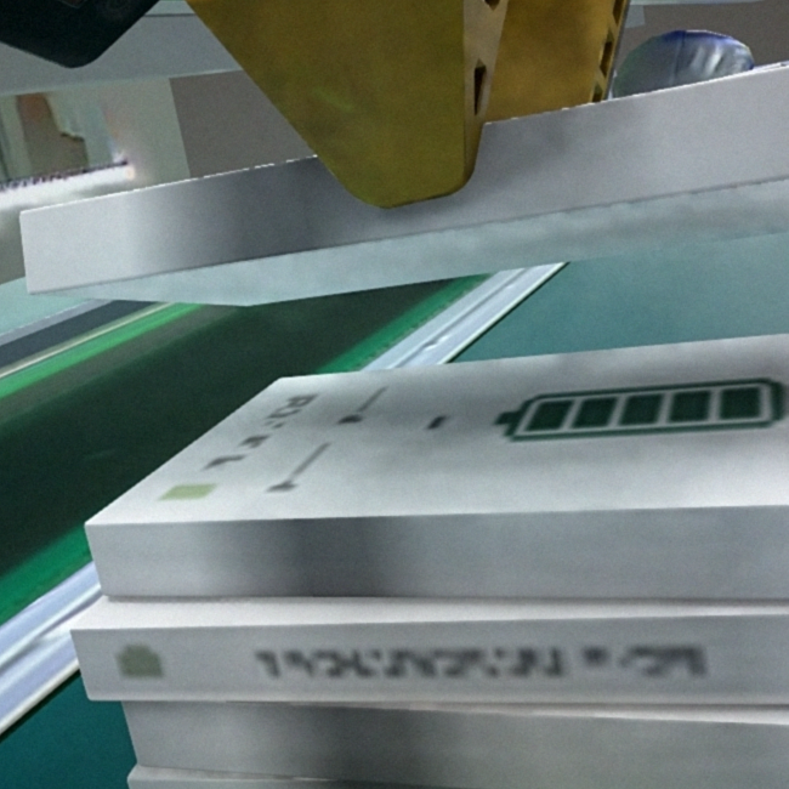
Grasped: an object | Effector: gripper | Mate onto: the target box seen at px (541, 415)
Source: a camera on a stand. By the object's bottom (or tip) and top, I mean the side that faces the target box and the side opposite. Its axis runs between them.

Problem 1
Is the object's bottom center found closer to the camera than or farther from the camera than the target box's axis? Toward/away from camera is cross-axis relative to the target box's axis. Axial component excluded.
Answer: farther
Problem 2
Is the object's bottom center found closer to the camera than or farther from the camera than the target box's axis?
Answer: farther
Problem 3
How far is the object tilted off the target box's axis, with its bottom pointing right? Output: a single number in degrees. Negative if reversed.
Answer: -2
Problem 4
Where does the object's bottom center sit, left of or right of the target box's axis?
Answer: left
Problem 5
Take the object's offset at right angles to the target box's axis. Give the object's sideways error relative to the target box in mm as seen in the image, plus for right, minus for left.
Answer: -2.2 mm
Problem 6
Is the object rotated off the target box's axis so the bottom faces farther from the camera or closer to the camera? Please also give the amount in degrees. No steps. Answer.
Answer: closer, 14 deg
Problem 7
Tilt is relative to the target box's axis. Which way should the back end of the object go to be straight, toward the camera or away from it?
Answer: Toward the camera, by 14°.
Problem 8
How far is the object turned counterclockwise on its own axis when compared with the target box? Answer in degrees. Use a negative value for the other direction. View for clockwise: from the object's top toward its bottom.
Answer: 2
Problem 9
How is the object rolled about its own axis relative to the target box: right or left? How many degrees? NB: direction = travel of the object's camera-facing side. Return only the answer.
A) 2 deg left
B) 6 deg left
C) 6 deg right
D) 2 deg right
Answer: D
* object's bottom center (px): (503, 252)
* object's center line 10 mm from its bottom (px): (497, 191)
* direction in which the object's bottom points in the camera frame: [0.11, 0.99, 0.01]
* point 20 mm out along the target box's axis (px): (524, 298)
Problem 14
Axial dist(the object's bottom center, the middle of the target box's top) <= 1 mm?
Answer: no
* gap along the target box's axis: 27.0 mm
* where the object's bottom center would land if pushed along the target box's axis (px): (526, 407)
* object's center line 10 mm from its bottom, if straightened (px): (494, 191)
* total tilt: 15 deg
